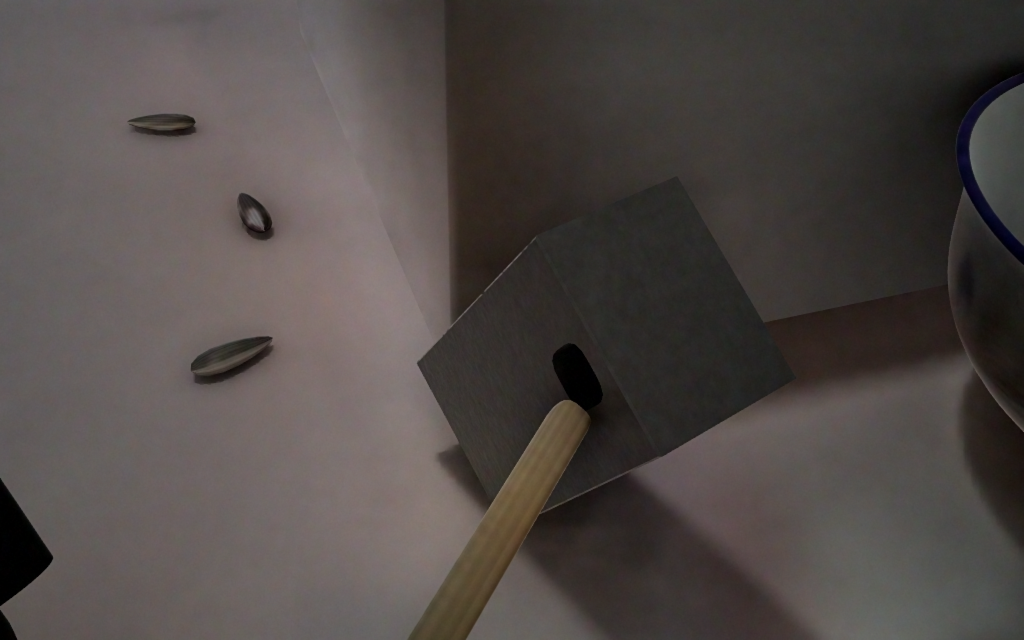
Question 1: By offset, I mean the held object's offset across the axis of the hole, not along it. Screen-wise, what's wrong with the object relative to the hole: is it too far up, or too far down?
It's too far down on the screen.

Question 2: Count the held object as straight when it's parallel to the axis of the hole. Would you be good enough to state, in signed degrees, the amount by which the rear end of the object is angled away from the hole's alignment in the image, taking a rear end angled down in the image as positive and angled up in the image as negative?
+24°

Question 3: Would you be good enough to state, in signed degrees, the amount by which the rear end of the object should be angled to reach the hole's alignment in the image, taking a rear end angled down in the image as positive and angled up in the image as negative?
-24°

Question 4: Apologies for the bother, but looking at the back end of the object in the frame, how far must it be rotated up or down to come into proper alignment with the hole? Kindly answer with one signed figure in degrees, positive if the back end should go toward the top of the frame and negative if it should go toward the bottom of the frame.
+24°

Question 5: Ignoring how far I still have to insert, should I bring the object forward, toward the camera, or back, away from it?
I should bring it forward.

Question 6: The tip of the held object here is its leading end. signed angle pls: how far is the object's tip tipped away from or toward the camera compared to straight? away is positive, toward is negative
+14°
